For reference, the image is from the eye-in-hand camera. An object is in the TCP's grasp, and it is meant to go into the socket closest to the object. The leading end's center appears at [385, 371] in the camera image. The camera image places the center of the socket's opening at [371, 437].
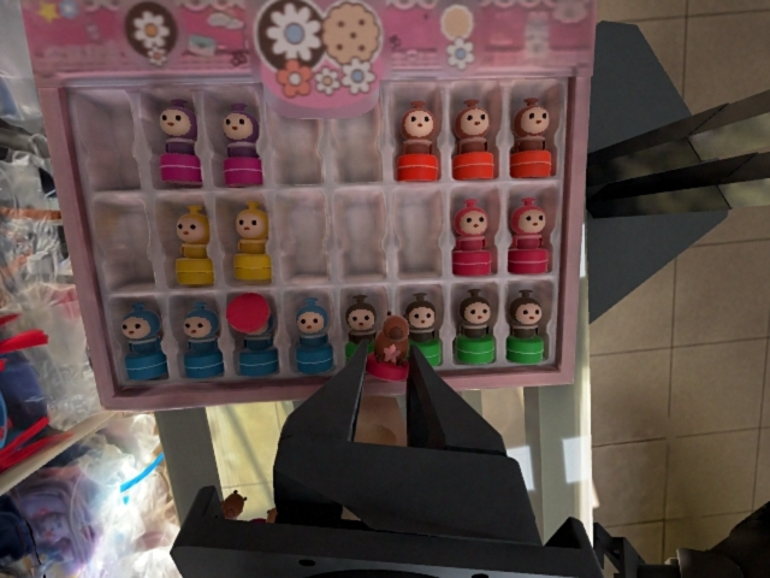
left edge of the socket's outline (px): [346, 433]
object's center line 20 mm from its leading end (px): [393, 334]
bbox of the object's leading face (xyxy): [363, 362, 407, 381]
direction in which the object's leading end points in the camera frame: [-0.19, 0.97, 0.17]
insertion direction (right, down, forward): [-0.12, 0.98, 0.15]
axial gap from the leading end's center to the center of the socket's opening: 35.8 mm
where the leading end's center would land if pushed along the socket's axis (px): [377, 435]

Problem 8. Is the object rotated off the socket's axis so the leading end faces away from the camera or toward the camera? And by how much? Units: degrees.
1 degree away

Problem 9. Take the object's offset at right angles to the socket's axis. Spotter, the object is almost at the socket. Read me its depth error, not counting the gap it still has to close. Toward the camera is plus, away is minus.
-2.3 mm

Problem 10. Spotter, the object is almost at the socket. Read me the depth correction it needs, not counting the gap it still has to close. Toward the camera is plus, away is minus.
+2.3 mm

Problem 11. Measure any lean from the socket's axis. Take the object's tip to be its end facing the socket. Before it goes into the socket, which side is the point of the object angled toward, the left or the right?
It's angled toward the left.

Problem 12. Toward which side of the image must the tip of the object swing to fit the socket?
Right
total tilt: 4 degrees
